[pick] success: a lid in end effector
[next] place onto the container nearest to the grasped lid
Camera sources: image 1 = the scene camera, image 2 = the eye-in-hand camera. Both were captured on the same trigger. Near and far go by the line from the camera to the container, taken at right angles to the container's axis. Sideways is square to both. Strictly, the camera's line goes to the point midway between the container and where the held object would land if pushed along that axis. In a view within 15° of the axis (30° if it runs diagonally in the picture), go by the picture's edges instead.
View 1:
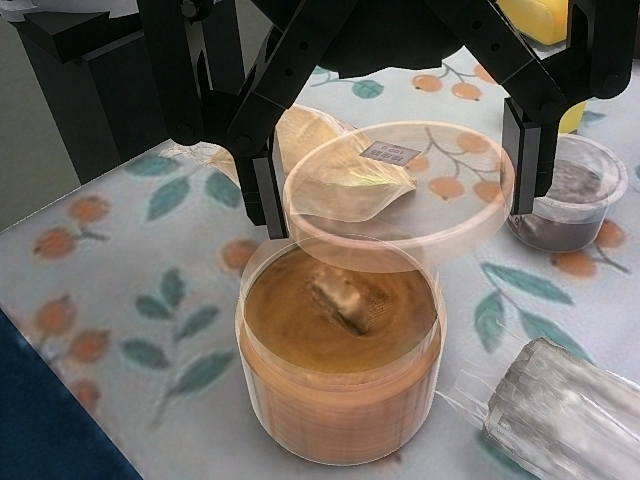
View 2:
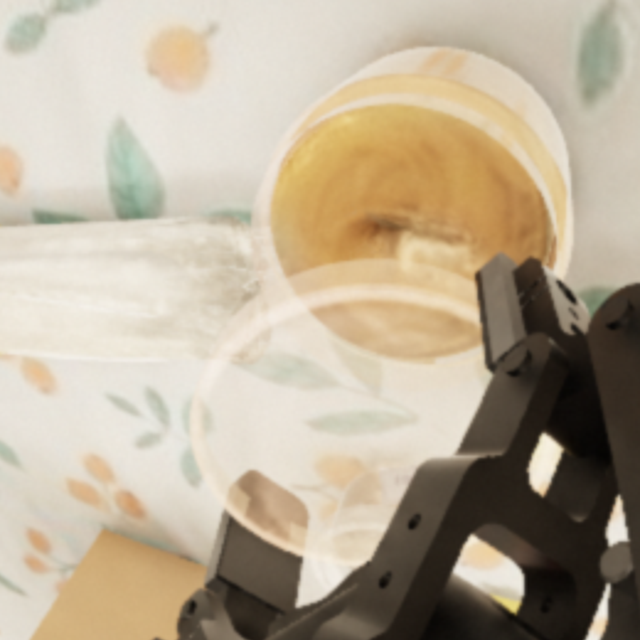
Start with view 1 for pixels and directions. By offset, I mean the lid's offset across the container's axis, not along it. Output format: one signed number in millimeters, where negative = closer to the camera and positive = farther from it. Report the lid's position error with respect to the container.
22.8

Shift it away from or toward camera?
Toward

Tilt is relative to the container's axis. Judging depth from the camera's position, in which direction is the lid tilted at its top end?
Away from the camera's position

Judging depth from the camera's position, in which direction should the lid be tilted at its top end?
Toward the camera's position

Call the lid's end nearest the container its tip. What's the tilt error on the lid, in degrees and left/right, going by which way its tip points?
9° right

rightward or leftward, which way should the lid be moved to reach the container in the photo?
leftward

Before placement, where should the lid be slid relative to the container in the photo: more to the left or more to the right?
It should be slid more to the left.

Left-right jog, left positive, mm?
19.8 mm
